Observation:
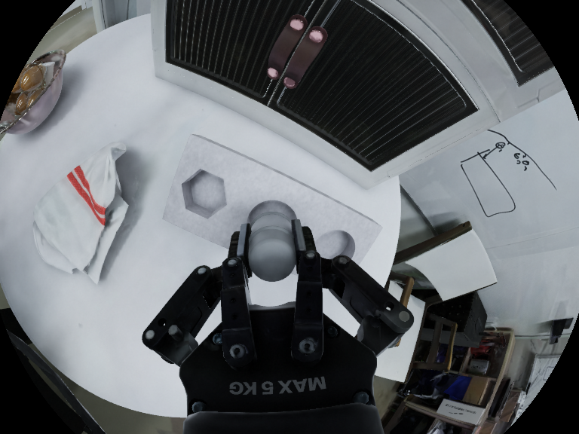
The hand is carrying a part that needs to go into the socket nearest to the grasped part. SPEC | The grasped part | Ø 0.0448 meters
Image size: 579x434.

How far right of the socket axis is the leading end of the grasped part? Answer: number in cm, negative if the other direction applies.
-0.07
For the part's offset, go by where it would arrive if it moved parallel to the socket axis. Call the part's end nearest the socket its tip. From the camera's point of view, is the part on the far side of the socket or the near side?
The far side
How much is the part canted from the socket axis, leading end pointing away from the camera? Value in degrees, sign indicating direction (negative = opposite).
+11
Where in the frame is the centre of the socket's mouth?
(272, 224)
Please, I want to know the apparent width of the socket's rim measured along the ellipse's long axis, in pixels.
51 px
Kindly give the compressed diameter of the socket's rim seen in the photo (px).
47 px
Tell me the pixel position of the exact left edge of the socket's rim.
(246, 226)
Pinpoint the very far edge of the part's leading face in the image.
(273, 257)
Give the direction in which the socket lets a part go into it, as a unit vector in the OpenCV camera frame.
[-0.10, -0.33, 0.94]
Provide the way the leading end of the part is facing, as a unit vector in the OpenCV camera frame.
[-0.09, -0.13, 0.99]
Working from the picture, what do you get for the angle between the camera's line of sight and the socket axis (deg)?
21°
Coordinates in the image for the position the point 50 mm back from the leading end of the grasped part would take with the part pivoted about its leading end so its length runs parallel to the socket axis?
(273, 263)
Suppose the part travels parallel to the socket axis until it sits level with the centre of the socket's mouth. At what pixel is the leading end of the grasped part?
(271, 230)
